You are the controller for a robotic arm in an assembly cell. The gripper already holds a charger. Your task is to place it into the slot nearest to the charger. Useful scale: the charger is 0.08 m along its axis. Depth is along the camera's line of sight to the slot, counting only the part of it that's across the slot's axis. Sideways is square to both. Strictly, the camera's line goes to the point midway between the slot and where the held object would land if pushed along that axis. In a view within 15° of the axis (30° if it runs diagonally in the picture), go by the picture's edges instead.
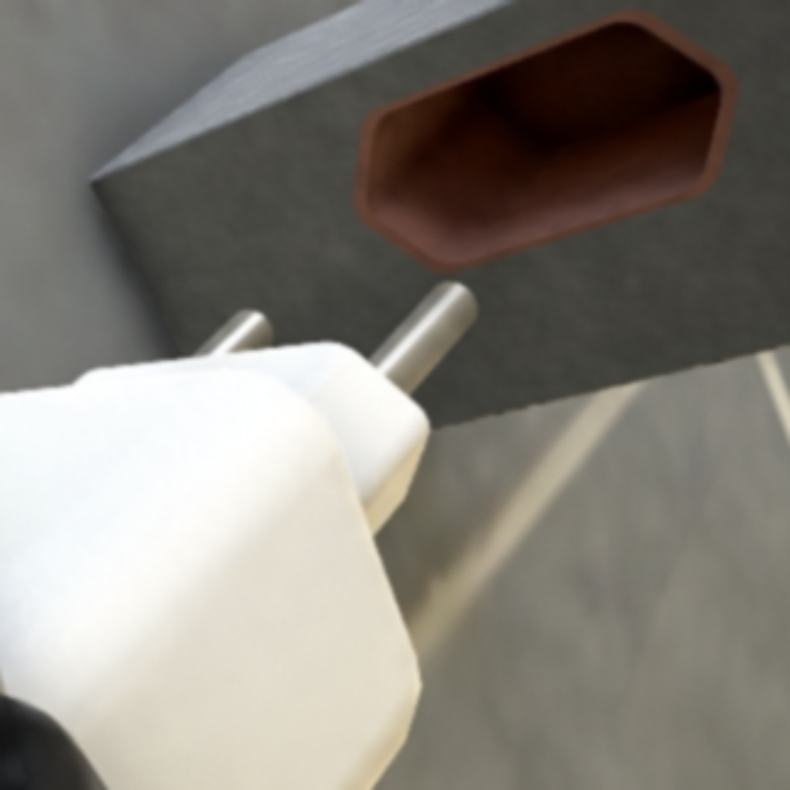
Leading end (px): (349, 318)
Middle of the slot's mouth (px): (530, 151)
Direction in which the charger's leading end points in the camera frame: [0.54, -0.56, 0.62]
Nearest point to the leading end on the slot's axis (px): (407, 285)
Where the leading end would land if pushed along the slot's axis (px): (473, 185)

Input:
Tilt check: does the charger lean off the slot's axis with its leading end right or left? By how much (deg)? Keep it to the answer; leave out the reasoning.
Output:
1° right

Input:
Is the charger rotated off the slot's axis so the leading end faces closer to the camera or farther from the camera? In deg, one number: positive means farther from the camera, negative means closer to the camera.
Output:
0

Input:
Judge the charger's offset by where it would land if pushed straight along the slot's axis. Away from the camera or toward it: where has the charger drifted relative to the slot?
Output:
Away from it

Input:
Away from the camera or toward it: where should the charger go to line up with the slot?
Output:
Toward it

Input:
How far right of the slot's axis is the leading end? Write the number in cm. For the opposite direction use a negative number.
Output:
-0.2

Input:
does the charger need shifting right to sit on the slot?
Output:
yes

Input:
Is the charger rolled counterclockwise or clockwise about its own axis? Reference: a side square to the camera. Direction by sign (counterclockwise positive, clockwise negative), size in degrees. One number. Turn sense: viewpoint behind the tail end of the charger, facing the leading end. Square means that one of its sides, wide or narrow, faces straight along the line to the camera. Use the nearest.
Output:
-32
